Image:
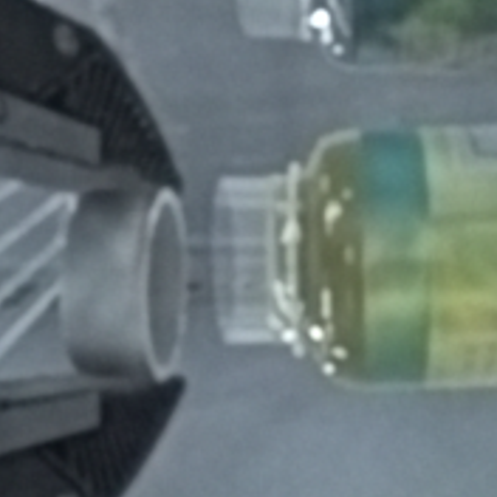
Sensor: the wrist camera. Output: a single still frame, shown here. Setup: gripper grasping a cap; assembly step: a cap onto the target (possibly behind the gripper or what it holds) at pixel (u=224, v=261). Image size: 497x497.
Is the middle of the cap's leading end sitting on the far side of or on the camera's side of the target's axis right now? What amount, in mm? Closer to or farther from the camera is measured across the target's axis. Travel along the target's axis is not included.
Can't tell exactly from this view: somewhere between 5.0 mm to the camera's side and 13.0 mm to the far side. I'd look again from closer, or from another side.
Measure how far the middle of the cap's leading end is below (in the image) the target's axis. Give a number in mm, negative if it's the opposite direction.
4.8
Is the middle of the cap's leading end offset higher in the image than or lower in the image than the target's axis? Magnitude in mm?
4.8 mm lower
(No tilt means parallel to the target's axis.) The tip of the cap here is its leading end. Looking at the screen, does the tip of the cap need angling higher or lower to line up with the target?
Higher
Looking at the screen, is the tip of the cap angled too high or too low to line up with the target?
Too low
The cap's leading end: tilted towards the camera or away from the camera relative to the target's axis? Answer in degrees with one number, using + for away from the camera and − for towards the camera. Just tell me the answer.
-0.4
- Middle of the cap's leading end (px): (167, 285)
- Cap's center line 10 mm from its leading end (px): (117, 283)
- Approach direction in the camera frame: [0.99, -0.03, 0.13]
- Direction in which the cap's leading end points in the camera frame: [0.99, 0.03, 0.13]
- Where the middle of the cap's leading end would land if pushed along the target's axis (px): (227, 284)
